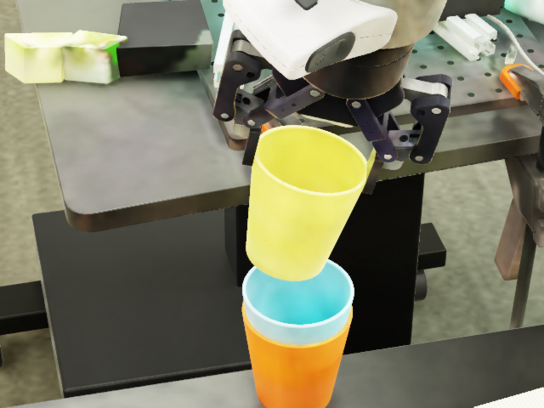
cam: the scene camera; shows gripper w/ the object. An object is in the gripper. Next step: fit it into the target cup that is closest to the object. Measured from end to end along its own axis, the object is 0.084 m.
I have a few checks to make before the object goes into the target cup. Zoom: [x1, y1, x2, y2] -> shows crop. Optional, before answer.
[170, 100, 460, 390]
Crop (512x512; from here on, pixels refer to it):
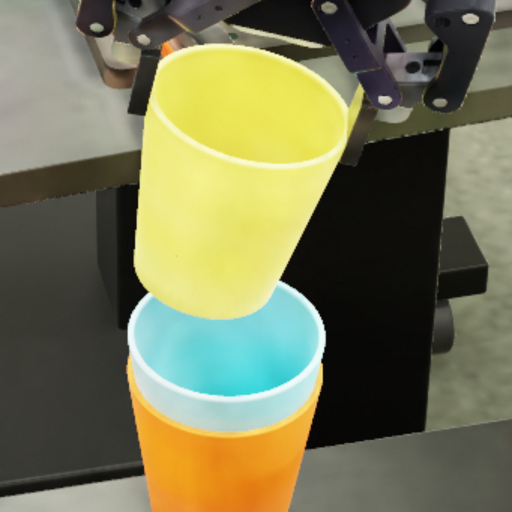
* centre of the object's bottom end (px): x=202, y=275
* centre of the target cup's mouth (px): x=226, y=332
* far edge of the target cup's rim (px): x=227, y=272
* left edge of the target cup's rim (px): x=133, y=329
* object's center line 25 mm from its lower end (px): x=216, y=226
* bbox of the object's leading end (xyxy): [133, 232, 271, 321]
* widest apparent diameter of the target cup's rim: 185 px
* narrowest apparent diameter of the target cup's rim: 121 px
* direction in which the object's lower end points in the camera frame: [-0.21, 0.79, 0.57]

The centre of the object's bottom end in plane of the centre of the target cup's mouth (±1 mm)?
no
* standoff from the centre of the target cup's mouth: 25.4 mm
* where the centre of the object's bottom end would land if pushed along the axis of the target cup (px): x=201, y=324
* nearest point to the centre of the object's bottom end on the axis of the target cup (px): x=228, y=283
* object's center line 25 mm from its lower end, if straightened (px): x=204, y=226

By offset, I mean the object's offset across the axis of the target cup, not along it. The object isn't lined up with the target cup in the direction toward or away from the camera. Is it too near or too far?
Too far

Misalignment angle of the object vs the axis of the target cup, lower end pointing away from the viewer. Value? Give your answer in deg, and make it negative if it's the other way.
-2.6

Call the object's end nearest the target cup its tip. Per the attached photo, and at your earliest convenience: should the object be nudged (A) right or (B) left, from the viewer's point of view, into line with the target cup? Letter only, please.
A

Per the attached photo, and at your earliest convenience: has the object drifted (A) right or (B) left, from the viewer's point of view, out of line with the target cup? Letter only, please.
B

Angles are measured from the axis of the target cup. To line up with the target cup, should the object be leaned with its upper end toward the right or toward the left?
Its upper end should be leaned toward the left.

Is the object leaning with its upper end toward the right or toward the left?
Its upper end is leaning toward the right.
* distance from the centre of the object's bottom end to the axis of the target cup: 10.9 mm
